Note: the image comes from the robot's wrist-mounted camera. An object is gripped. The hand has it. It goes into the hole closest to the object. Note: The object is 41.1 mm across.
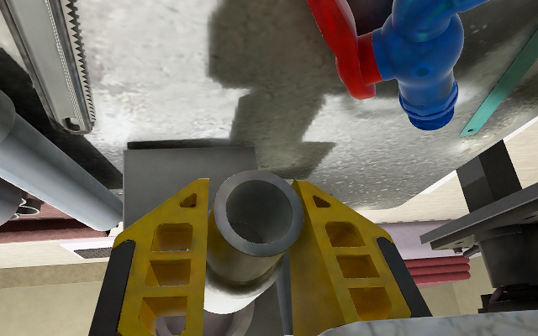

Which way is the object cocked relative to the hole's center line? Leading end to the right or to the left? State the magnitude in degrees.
0°
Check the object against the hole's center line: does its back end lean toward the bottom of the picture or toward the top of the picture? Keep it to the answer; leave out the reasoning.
up
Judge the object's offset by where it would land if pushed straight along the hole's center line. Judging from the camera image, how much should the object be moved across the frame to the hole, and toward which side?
8.2 mm toward the left
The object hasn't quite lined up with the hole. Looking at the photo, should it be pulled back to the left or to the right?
It should be pulled back to the left.
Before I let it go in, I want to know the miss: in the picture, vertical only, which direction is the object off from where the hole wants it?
Up
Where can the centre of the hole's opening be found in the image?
(205, 301)
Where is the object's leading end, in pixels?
(223, 271)
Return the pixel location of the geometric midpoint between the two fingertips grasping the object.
(250, 184)
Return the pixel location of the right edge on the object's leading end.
(262, 273)
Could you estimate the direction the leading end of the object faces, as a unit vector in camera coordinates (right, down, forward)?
[-0.24, 0.48, 0.84]
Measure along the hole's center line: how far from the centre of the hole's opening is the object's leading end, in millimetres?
Can't tell exactly from nearly end-on: roughly 0 to 11 mm. A side view would settle it.
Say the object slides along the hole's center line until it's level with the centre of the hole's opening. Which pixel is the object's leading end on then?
(223, 272)
